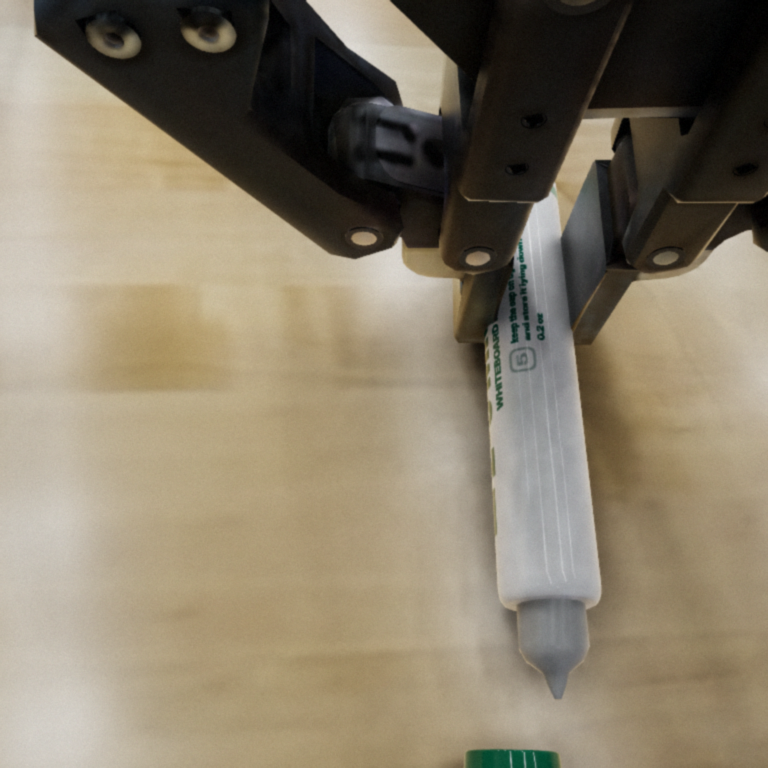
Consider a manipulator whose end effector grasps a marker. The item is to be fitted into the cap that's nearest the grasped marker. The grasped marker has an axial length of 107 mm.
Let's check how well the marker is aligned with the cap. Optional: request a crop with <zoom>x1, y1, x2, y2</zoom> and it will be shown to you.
<zoom>388, 388, 768, 768</zoom>
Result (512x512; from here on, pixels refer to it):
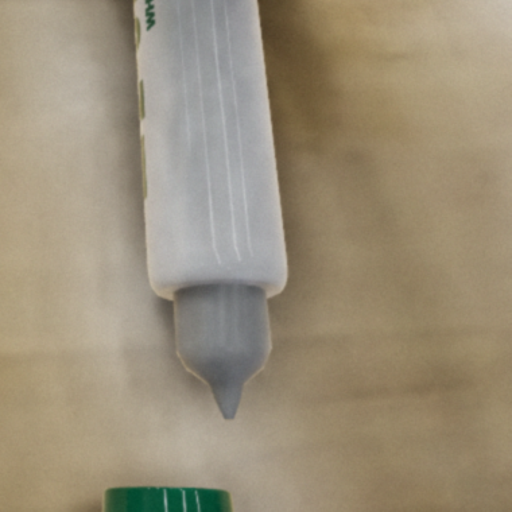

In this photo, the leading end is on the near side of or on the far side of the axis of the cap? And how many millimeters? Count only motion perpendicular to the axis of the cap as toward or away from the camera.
Can't tell exactly from this view: probably between 5.0 mm to the near side and 7.0 mm to the far side. A closer look or another angle would help.

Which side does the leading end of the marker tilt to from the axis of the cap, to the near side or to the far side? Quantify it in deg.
Far side, 1 deg

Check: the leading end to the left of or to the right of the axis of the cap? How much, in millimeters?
Right, 7.9 mm
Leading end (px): (229, 419)
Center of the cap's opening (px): (166, 490)
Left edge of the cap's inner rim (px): (108, 489)
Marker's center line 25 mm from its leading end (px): (212, 216)
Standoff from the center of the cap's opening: 7.8 mm
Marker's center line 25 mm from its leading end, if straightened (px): (213, 216)
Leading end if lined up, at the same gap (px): (163, 419)
